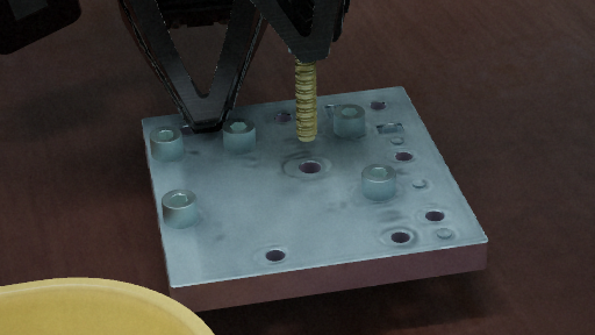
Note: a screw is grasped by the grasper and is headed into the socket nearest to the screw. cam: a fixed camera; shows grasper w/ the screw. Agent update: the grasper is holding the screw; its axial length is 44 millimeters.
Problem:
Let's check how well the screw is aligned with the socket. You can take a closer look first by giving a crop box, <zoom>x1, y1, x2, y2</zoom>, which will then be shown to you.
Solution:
<zoom>210, 70, 350, 210</zoom>
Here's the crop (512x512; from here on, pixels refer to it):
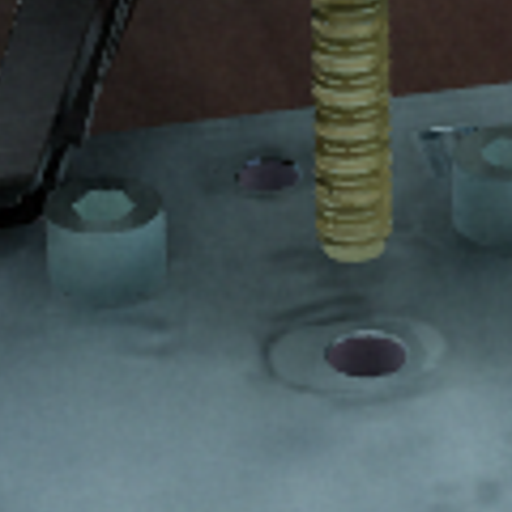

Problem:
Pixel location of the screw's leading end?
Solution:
(352, 248)

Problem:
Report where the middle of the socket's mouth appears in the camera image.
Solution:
(367, 354)

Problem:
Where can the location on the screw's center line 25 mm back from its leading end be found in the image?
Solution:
(349, 27)

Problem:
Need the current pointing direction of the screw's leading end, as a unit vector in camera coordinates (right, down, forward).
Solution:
[0.02, 0.89, 0.45]

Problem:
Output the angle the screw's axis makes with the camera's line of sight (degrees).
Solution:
64 degrees

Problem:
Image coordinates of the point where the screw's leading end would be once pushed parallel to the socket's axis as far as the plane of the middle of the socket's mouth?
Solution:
(354, 310)

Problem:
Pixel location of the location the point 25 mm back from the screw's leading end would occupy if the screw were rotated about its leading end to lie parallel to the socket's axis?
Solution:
(347, 39)

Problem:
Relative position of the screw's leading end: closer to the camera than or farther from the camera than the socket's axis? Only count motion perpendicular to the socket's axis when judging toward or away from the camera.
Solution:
Farther

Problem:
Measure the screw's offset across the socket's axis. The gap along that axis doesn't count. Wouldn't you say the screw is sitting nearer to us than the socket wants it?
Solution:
No

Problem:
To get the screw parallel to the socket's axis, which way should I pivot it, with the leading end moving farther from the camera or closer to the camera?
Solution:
Farther

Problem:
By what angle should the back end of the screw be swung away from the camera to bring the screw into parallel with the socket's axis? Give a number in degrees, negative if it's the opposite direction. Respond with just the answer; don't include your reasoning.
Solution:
-6
